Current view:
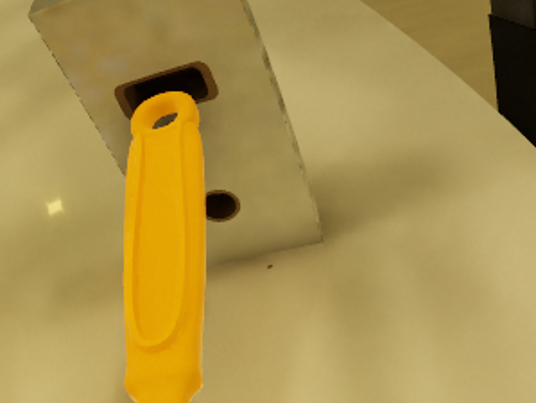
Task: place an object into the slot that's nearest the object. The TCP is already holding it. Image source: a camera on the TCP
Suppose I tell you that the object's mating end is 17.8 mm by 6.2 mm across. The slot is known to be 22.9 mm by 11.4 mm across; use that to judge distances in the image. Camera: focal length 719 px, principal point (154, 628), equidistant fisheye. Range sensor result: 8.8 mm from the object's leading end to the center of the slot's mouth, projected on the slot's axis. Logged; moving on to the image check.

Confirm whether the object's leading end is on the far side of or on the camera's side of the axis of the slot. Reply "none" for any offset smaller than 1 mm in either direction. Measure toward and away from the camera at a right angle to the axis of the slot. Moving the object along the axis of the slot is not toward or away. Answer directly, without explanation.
Camera's side

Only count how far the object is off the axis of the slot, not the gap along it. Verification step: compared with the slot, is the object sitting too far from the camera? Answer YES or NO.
NO

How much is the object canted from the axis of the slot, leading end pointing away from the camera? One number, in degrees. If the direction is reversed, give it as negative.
0

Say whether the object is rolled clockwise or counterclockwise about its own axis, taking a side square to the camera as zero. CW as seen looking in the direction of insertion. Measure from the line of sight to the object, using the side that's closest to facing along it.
Counterclockwise

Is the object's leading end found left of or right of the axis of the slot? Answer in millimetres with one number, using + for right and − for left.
-0.3

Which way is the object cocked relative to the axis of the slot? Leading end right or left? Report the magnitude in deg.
0 degrees

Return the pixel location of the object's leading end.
(164, 100)

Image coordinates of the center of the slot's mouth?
(166, 91)

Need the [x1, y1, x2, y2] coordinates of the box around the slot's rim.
[124, 67, 207, 115]

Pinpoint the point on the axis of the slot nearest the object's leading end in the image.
(165, 106)

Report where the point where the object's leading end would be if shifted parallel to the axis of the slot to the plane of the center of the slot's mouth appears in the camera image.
(165, 86)
